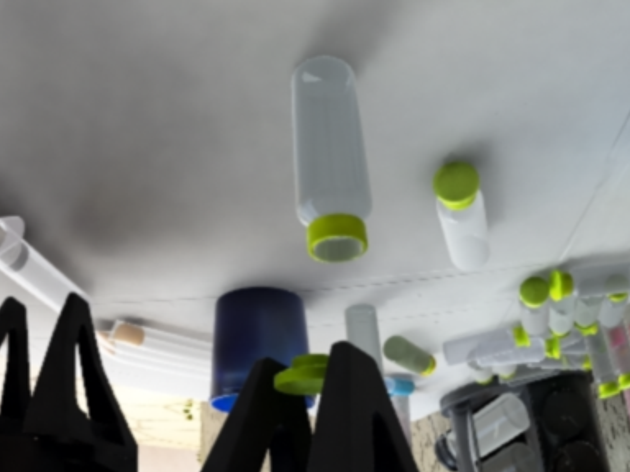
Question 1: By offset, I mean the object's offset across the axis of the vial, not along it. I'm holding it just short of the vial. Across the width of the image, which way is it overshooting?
To the left.
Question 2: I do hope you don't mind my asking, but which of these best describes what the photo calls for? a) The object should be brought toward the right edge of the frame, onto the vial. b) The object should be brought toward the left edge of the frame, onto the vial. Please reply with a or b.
a
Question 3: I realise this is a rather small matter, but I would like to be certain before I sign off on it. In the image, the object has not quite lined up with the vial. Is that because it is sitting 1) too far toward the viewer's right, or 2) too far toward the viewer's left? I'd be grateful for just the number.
2
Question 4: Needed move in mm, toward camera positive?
3.5 mm
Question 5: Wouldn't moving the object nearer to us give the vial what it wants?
Yes
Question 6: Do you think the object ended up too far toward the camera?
No
